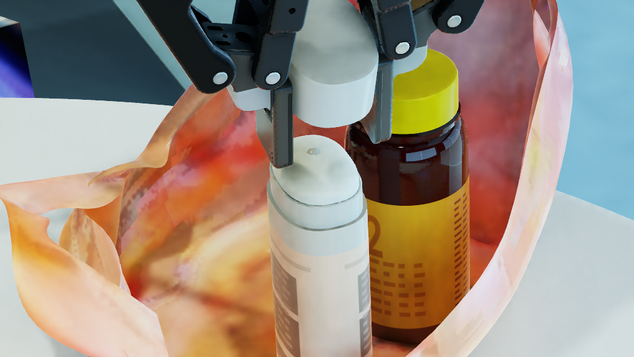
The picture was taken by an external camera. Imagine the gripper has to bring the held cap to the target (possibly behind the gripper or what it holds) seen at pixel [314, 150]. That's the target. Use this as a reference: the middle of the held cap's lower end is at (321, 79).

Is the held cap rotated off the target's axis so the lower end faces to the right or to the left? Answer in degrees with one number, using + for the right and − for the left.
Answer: -6
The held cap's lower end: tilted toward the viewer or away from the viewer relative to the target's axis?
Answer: away
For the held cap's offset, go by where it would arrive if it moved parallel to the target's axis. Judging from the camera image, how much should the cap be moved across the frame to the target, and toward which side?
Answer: 3.3 mm toward the left
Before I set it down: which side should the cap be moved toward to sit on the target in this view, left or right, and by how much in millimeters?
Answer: Left, 3.3 millimeters
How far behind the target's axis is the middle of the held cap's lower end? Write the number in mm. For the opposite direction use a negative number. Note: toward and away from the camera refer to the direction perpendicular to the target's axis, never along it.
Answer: -3.1
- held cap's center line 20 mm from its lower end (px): (325, 37)
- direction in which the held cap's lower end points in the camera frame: [-0.07, 0.65, 0.76]
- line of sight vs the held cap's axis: 43°
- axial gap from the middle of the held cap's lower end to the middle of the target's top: 29.9 mm
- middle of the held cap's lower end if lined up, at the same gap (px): (311, 74)
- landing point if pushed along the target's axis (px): (324, 154)
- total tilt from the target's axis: 18°
